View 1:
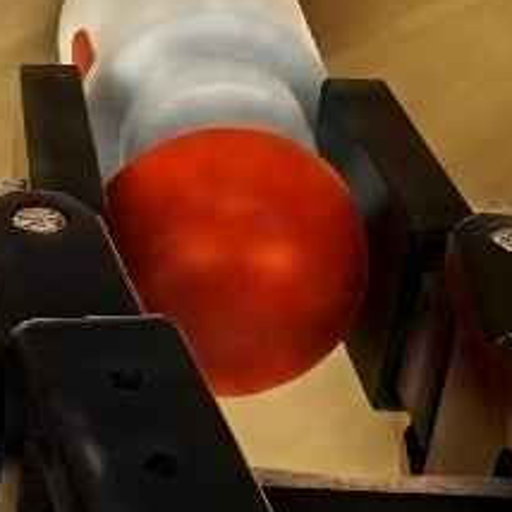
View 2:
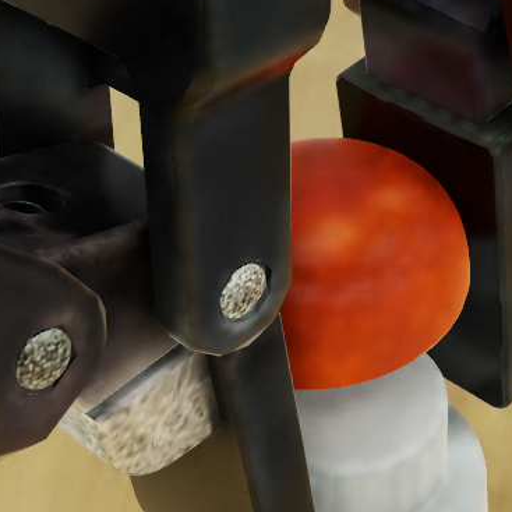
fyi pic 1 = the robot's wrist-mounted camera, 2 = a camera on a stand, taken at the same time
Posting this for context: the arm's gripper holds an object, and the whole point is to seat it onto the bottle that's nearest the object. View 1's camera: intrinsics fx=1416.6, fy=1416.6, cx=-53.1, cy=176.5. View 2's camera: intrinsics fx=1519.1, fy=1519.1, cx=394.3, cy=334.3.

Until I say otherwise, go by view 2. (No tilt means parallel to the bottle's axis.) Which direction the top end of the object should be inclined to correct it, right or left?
It should be inclined to the right.
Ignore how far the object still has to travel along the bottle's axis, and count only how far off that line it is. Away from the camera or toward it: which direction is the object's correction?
Toward the camera.
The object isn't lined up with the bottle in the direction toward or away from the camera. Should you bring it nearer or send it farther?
Nearer
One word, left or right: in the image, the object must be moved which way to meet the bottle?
right
